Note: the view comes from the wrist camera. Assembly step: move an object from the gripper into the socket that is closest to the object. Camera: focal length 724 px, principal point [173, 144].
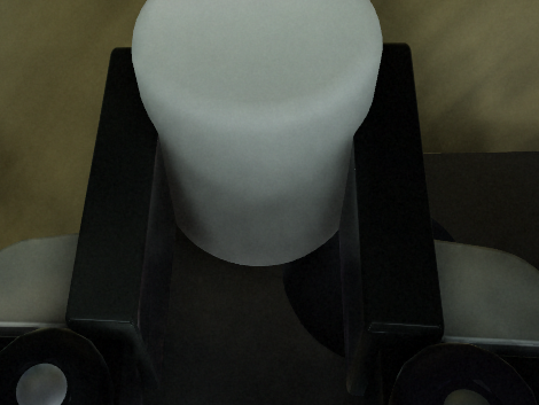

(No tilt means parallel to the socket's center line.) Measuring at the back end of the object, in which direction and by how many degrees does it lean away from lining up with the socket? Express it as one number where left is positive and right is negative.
+2°
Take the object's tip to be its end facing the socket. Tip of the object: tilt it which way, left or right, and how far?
2° to the left
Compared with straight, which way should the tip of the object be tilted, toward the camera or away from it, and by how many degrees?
Away from the camera, 2°
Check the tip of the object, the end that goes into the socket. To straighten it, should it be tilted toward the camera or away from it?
Away from it
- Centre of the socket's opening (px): [376, 275]
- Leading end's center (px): [257, 189]
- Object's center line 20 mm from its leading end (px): [255, 97]
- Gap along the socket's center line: 20.6 mm
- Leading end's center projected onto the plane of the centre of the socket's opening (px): [256, 254]
